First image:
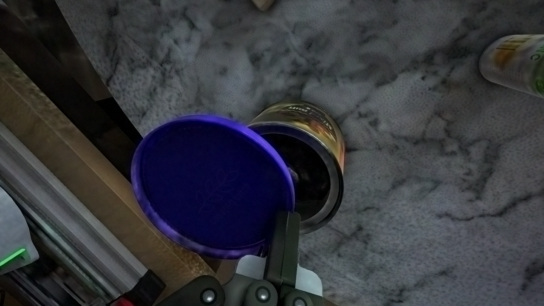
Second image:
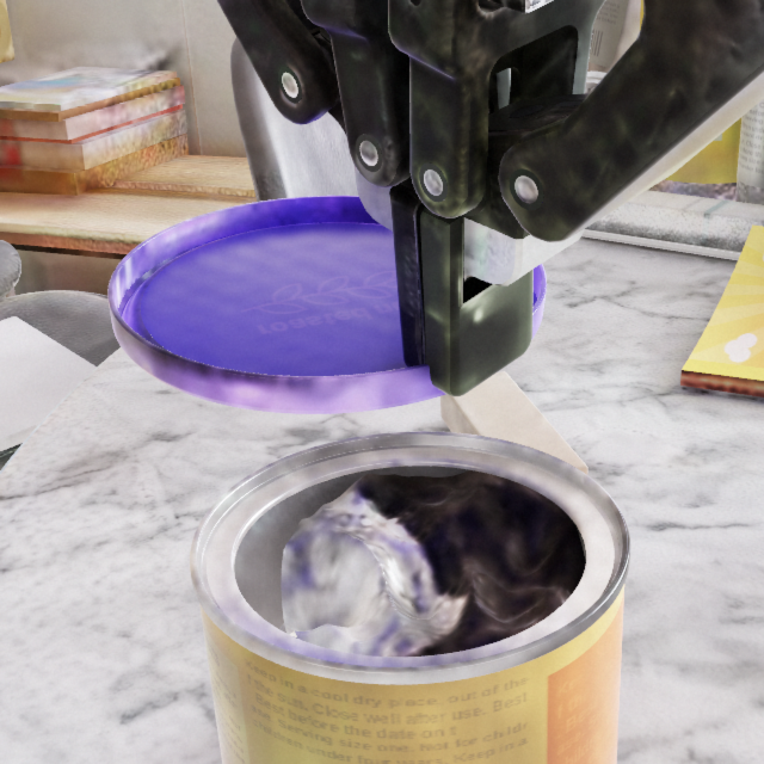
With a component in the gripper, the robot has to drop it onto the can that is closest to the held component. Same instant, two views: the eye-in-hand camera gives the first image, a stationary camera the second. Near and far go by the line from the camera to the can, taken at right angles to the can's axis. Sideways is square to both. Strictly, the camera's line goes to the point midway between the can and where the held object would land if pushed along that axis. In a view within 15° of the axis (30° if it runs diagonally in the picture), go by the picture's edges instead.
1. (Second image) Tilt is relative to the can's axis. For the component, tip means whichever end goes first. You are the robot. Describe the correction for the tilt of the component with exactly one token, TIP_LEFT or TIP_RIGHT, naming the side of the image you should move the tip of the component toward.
TIP_RIGHT
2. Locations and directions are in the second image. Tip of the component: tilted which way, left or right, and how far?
2° to the left
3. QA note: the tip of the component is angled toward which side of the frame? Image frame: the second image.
Left
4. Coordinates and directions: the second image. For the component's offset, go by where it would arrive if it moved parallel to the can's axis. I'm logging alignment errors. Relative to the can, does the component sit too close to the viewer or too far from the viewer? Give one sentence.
It sits too far from the viewer.
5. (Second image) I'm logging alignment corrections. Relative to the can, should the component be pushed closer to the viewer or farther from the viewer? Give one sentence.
It should be pushed closer to the viewer.
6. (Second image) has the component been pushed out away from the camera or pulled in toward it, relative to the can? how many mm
pushed out away from the camera, 25.4 mm
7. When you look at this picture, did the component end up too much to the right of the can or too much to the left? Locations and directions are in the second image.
left
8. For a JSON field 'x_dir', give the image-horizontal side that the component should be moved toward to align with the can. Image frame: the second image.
right
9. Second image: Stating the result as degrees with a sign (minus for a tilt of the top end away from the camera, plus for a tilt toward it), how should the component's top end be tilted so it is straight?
-5°
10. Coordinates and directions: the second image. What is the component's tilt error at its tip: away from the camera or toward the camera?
The tip is off by 5° away from the camera.
